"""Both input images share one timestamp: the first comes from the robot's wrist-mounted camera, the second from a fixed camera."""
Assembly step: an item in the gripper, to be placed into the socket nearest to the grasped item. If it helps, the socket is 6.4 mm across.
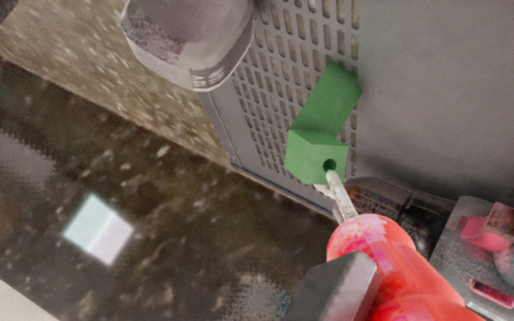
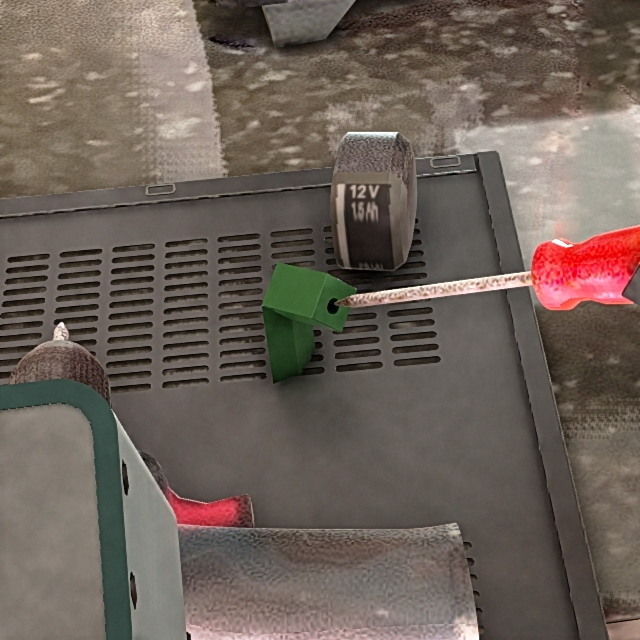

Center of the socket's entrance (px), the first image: (329, 165)
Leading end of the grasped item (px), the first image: (329, 170)
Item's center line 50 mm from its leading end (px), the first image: (346, 207)
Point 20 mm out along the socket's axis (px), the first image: (349, 179)
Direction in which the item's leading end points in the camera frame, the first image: [0.00, -0.23, 0.97]
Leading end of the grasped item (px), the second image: (335, 303)
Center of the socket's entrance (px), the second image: (333, 306)
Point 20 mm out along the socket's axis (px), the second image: (371, 315)
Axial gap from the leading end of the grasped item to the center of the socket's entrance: 2 mm
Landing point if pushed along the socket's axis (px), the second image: (331, 302)
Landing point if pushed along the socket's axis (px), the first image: (327, 169)
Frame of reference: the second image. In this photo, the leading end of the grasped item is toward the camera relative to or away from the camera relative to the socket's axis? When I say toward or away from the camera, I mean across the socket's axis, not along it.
Toward
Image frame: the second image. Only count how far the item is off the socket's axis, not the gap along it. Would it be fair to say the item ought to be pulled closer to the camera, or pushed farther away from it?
pushed
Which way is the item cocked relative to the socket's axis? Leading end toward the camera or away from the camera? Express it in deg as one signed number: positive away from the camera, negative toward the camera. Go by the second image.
-3
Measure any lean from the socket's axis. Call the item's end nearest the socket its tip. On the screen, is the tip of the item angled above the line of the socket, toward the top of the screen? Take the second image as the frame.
No
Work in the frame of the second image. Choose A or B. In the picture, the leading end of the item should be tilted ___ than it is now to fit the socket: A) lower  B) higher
B
